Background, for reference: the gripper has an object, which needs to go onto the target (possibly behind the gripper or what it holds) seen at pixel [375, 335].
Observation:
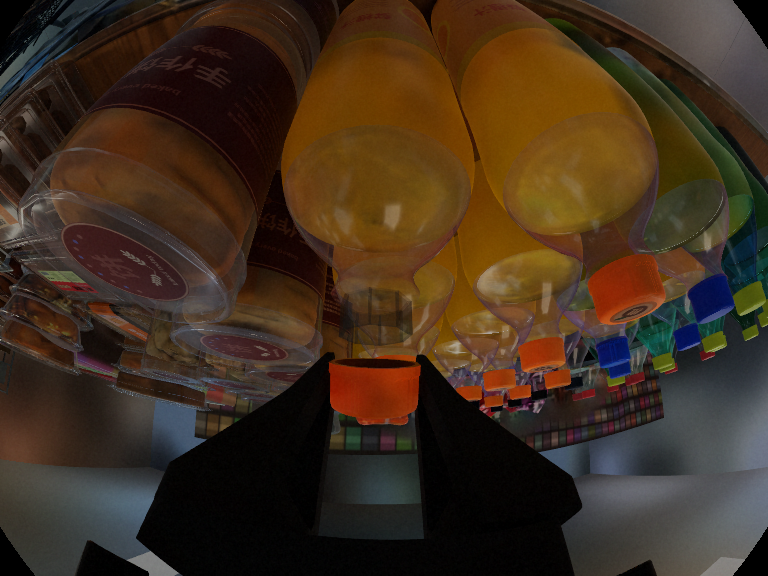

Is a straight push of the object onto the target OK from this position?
No. Swing the object's rear end 19° towards the camera, pivoting on its leading end. Then slide it straight on.

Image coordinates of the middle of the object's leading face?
(375, 362)

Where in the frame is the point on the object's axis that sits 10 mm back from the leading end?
(374, 391)

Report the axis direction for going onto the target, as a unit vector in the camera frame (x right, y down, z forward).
[0.00, -0.90, 0.44]

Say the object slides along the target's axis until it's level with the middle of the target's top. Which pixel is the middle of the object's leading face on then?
(375, 336)

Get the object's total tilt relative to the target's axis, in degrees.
19
